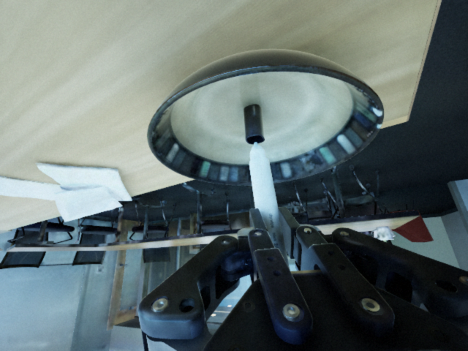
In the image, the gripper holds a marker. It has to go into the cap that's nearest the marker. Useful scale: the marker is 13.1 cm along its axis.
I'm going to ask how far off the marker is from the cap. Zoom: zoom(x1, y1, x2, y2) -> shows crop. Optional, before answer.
zoom(220, 90, 320, 190)
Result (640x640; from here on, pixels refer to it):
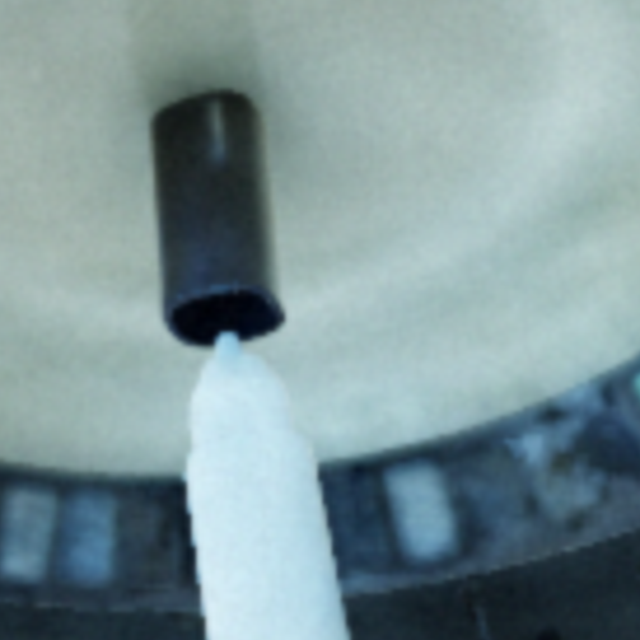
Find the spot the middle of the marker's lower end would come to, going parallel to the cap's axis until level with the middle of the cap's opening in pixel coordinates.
[225, 322]
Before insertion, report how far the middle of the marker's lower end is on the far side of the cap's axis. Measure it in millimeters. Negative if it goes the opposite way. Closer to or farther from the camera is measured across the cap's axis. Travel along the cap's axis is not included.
+2
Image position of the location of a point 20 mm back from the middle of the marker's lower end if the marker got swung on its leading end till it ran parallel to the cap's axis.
[237, 456]
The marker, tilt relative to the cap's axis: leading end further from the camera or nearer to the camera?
further
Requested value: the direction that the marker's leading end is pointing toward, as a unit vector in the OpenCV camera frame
[-0.07, -0.84, 0.54]
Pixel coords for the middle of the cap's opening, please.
[223, 317]
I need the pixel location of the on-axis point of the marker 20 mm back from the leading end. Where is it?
[244, 441]
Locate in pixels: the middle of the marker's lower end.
[226, 337]
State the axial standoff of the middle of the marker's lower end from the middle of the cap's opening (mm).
3
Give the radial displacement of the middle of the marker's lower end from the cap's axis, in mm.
2
